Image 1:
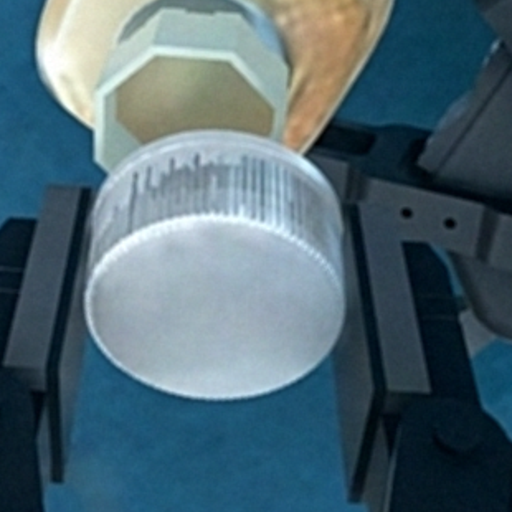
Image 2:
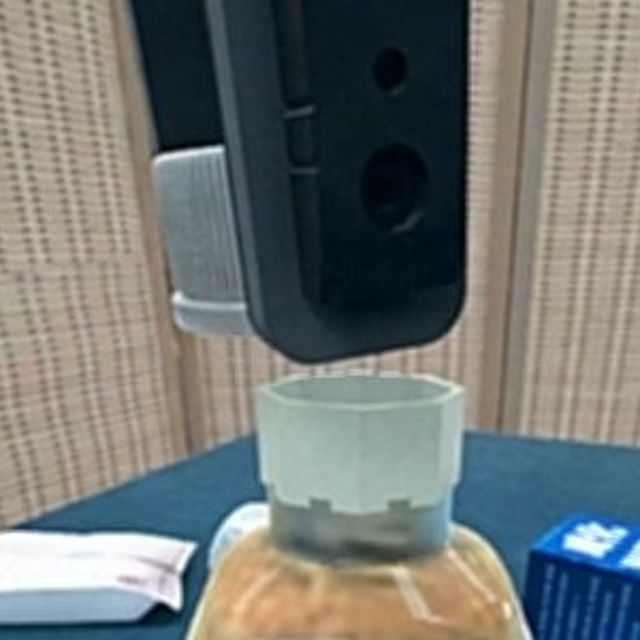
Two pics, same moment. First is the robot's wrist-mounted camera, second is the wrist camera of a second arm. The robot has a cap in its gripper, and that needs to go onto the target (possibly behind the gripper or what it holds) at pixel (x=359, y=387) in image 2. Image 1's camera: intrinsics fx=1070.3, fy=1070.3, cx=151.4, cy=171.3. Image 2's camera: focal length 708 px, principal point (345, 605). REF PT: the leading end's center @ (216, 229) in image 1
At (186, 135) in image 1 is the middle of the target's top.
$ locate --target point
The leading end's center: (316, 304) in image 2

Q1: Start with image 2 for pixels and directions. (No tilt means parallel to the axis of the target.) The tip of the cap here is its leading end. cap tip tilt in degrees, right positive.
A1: 4.9
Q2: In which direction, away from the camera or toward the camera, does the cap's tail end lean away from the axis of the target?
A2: toward
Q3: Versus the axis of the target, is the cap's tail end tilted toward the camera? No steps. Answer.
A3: yes
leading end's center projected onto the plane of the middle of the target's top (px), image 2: (318, 398)
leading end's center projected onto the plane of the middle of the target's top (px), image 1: (222, 186)
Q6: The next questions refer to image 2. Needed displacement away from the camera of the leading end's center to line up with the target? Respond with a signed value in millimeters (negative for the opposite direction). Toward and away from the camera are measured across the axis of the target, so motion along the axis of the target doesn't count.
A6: 9
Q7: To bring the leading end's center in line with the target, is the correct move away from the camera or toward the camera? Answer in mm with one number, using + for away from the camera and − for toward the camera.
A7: 9
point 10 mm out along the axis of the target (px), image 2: (359, 315)
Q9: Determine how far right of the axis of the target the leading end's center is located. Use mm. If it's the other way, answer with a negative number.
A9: -6
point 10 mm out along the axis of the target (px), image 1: (179, 169)
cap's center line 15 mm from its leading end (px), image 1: (213, 302)
